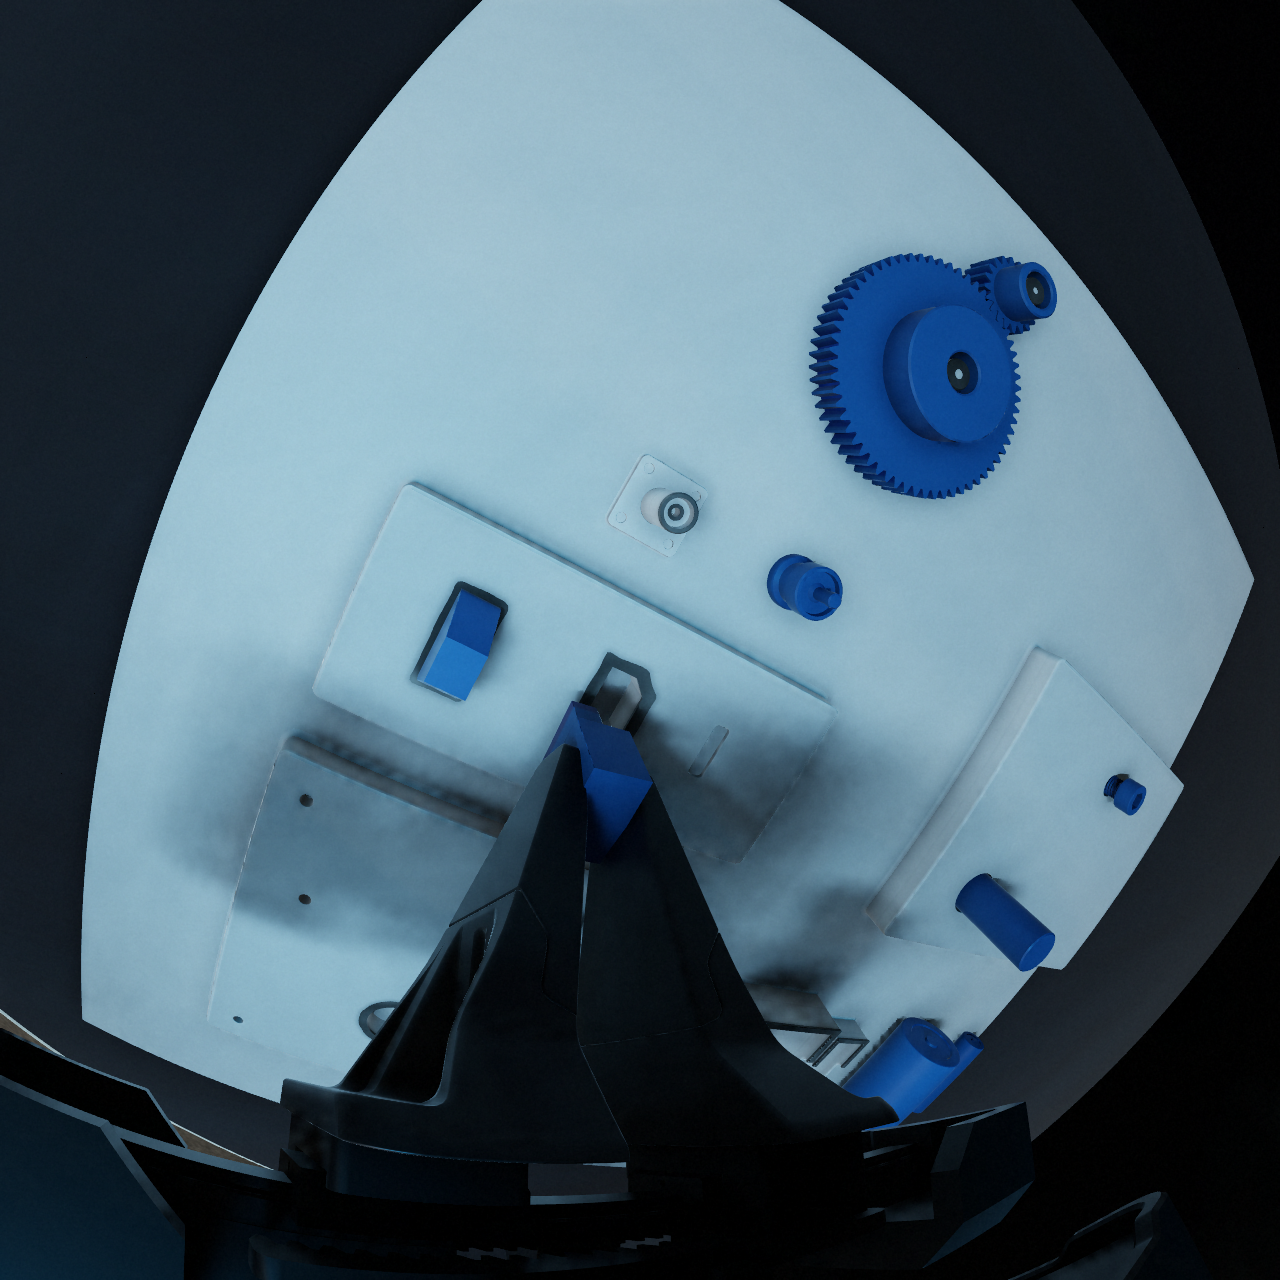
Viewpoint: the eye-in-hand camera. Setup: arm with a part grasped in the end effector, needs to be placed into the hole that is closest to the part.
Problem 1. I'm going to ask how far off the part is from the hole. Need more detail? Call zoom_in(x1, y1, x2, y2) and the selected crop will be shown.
zoom_in(470, 620, 700, 850)
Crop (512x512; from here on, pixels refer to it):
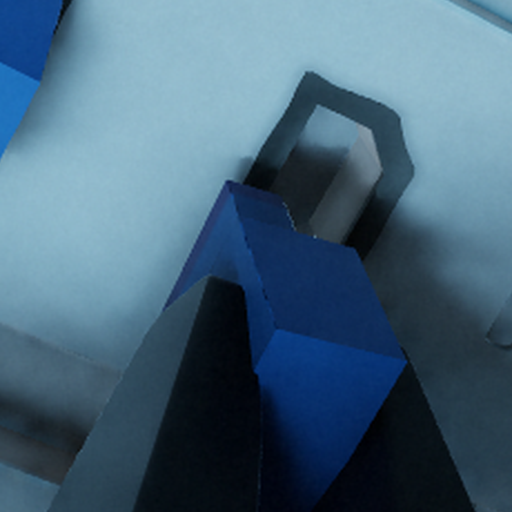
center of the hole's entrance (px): x=315, y=202
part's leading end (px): x=228, y=260
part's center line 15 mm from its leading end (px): x=258, y=356
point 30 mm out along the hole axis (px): x=387, y=343
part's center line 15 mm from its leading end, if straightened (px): x=252, y=334
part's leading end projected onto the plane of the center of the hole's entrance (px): x=218, y=231

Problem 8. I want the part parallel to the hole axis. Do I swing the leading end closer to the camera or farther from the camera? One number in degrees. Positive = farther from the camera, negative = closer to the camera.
9

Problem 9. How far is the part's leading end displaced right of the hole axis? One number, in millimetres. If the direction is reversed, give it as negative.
-10.1

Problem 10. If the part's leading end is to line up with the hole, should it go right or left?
right
